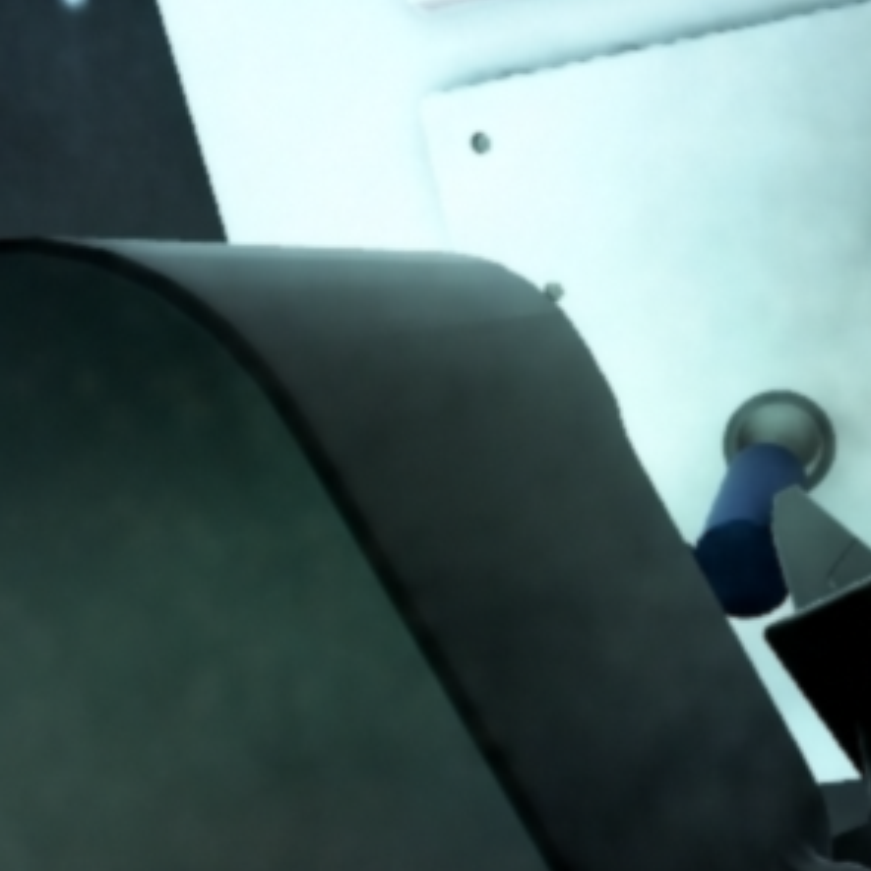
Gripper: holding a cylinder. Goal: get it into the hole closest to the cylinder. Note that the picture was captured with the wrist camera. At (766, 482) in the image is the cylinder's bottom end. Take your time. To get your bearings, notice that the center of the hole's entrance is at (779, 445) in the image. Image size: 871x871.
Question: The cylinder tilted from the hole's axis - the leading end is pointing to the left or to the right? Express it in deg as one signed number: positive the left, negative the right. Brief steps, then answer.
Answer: Leading end at (766, 482)
30 mm back along its center line: (753, 530)
If it were straight, that would be at (762, 531)
The difference has a component of 9.4 px to the left
At about 5.95 px/mm, that's 9.4 / 5.95 = 1.6 mm
Its back end leans asin(1.6 / 30) = 3° that way, so its leading end points to the right
=> -3
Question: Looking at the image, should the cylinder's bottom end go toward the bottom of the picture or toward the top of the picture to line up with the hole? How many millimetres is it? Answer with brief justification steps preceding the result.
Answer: Leading end at (766, 482), hole at (779, 445)
Gap along the axis ≈ 3.0 mm
Pushed straight in, it lands at (766, 477)
Its miss has a component of 32.3 px toward the bottom of the picture
Scale that way ≈ 4.88 px/mm
Offset = 32.3 / 4.88 = 6.6 mm
=> 6.6 mm up
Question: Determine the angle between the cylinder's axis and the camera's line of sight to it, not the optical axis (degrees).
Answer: 16
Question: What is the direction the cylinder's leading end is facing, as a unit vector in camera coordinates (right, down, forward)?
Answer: [0.12, -0.26, 0.96]
